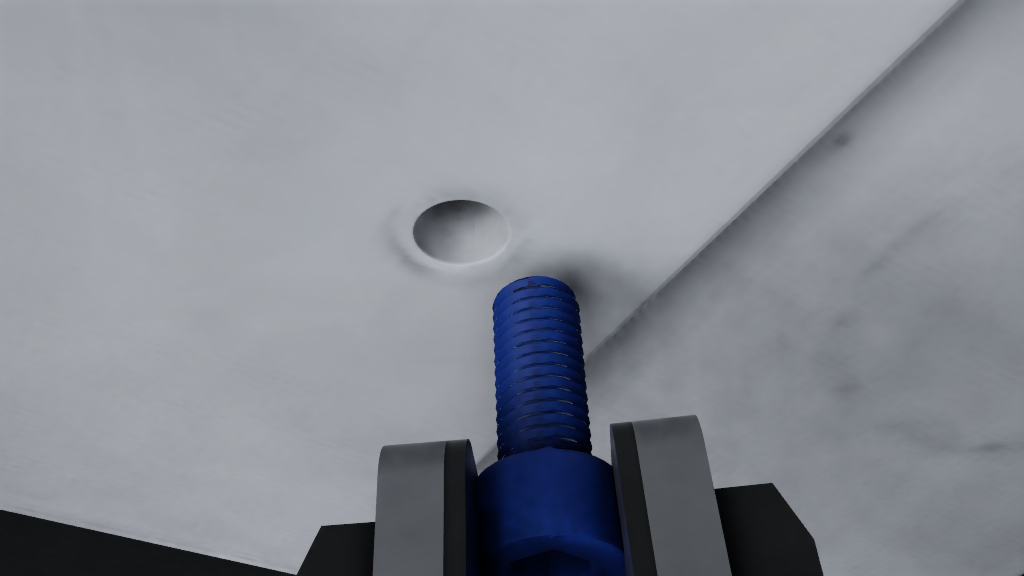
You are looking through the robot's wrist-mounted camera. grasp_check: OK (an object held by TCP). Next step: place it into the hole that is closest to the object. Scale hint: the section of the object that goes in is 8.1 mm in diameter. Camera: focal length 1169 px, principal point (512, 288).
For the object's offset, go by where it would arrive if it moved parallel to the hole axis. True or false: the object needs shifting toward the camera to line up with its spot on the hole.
True
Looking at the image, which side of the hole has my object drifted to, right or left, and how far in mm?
Right, 7 mm
